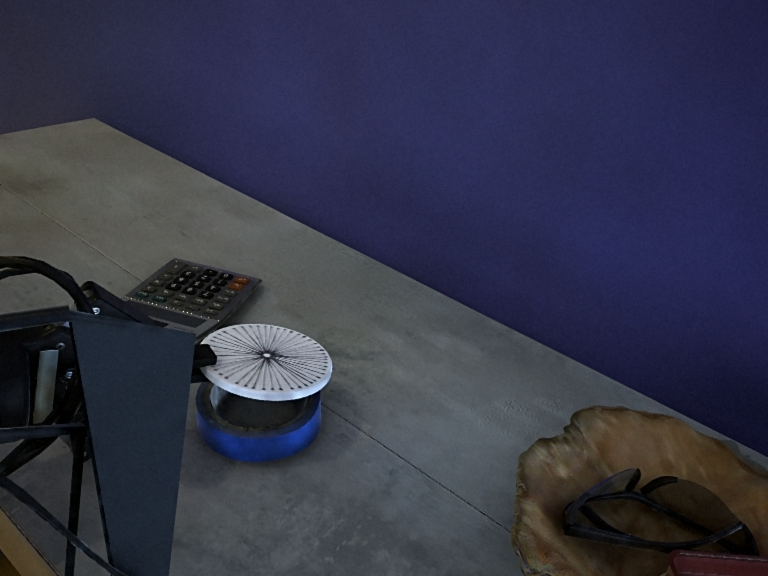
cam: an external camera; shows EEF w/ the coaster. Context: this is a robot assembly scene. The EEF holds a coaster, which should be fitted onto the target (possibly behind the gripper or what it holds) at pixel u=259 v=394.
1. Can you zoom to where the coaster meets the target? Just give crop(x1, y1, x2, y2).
crop(180, 310, 410, 540)
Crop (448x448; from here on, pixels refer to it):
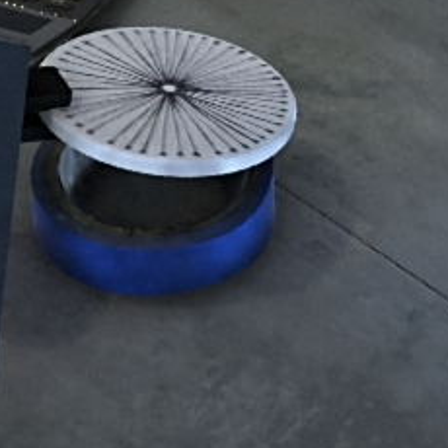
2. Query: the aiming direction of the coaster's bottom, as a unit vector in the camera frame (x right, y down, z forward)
[-0.21, 0.90, 0.39]
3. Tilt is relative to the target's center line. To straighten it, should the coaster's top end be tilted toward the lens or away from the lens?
Toward the lens, 7 degrees.
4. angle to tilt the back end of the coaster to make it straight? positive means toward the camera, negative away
+7°
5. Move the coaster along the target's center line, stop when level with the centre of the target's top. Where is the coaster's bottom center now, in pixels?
(166, 139)
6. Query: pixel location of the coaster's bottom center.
(166, 104)
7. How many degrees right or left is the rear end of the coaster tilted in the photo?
7° right.
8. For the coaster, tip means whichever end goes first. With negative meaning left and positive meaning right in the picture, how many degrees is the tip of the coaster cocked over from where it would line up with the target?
-7°
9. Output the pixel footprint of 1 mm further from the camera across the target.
1.7
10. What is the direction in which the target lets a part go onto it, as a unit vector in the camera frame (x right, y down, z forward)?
[-0.11, 0.84, 0.53]
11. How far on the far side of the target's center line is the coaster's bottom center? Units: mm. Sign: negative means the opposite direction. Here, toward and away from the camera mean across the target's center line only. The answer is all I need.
15
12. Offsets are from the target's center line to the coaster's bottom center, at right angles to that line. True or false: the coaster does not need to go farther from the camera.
True
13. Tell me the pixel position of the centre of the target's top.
(155, 164)
